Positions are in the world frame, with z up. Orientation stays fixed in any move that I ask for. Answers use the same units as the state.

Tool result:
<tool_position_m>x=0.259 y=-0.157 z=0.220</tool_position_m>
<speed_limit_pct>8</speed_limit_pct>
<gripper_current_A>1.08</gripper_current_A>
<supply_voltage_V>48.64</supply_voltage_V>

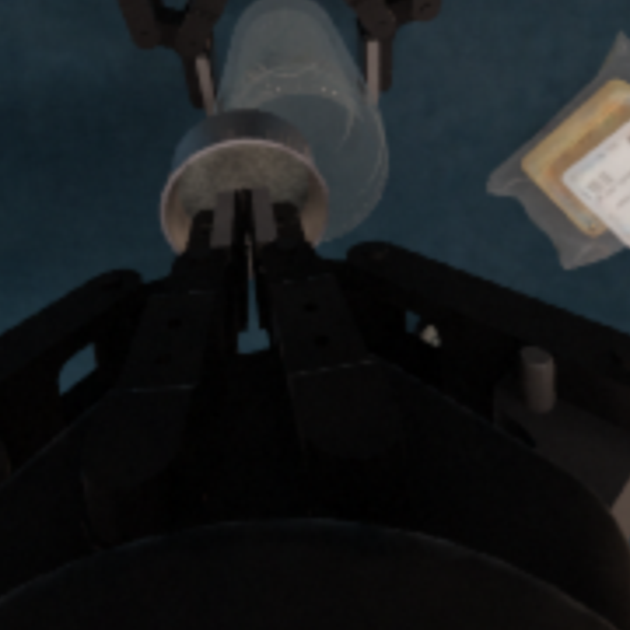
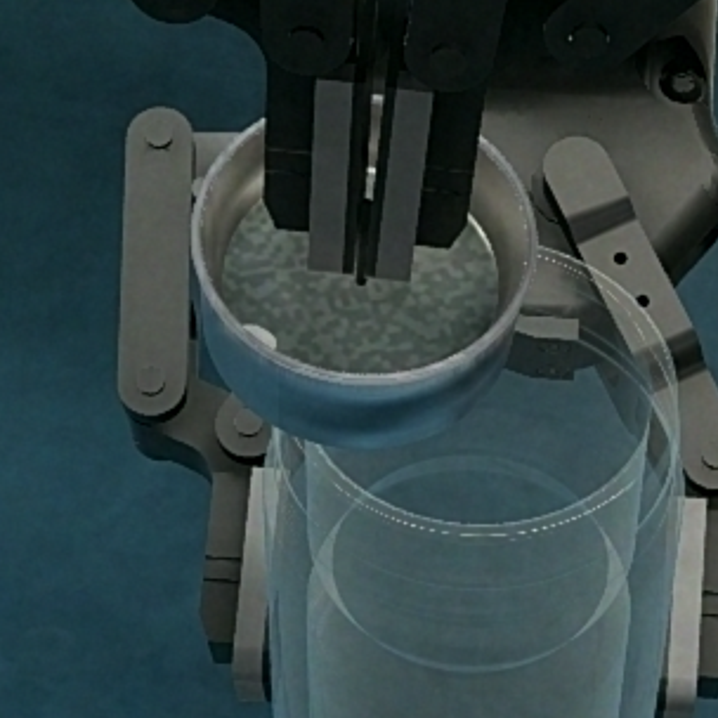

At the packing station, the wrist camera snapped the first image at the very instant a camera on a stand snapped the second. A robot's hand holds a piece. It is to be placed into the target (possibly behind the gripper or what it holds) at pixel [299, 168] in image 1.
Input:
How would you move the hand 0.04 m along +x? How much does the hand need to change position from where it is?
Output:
x=0.040 y=0.000 z=0.000
